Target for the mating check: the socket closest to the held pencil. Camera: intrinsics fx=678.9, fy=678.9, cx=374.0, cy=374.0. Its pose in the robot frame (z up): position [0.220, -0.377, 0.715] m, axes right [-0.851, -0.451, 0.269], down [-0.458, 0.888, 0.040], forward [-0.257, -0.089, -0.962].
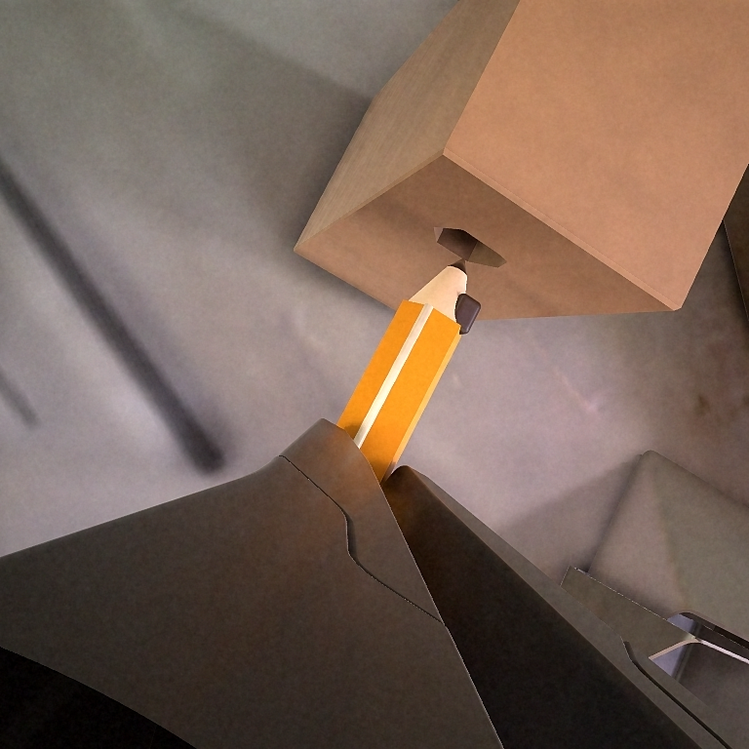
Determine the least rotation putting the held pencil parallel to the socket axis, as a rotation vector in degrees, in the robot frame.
[-4, 0, 2]
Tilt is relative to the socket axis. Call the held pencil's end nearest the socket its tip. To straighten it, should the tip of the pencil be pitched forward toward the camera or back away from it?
The tip should be pitched forward toward the camera.
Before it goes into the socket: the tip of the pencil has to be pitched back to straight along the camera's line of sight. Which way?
Toward the lens
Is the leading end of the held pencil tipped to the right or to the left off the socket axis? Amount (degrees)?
Right, 1°
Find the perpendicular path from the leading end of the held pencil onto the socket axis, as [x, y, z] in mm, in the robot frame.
[0.2, 0.0, 0.1]
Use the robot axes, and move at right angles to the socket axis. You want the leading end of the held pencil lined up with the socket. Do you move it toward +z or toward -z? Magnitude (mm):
+z, 0.1 mm
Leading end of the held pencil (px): (464, 257)
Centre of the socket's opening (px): (467, 247)
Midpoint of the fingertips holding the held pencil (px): (362, 470)
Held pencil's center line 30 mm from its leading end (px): (365, 447)
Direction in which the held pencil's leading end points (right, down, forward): [0.46, -0.87, 0.16]
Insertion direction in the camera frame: [0.45, -0.89, 0.09]
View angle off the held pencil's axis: 69°
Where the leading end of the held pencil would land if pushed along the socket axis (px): (468, 248)
